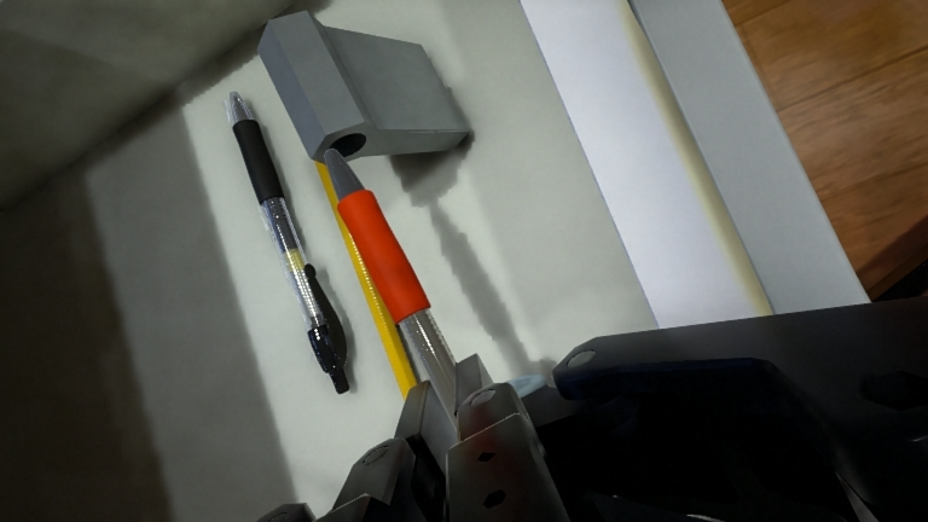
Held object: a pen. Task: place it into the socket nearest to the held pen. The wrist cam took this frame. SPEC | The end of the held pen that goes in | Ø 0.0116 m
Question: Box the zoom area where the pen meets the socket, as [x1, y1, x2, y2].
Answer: [240, 130, 390, 280]
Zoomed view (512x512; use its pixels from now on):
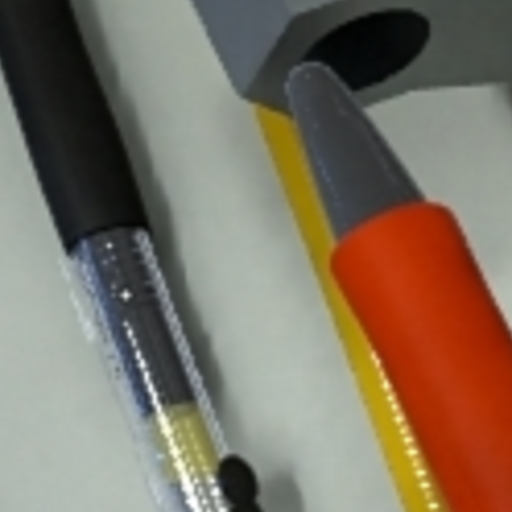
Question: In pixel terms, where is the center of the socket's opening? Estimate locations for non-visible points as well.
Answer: (365, 53)
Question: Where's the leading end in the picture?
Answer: (306, 74)
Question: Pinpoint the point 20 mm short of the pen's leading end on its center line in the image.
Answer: (403, 266)
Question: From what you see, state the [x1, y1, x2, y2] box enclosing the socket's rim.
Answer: [297, 8, 430, 95]
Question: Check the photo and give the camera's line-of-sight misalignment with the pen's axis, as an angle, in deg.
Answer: 61
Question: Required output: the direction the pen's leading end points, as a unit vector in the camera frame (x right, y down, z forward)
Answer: [-0.47, -0.86, 0.19]
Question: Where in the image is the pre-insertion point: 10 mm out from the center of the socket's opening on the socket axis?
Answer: (412, 147)
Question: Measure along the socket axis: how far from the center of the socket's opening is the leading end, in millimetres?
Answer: 1 mm
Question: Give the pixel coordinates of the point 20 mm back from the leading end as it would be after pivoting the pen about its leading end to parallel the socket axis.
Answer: (403, 268)
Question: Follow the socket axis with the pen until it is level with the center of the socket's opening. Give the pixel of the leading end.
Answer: (302, 66)
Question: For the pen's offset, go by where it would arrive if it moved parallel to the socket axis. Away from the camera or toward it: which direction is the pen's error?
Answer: Toward the camera.
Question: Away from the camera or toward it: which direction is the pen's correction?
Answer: Away from the camera.
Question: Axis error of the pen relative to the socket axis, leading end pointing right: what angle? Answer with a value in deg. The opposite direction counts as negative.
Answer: 0
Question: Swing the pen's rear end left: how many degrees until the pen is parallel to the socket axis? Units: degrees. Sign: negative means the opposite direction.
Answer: 0
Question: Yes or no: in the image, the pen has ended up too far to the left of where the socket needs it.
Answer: Yes
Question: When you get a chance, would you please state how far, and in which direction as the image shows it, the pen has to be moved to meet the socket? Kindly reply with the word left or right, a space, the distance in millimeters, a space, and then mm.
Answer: right 5 mm
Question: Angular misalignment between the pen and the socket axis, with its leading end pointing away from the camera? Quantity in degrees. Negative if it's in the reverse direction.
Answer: 1
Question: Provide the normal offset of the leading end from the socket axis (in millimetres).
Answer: 6
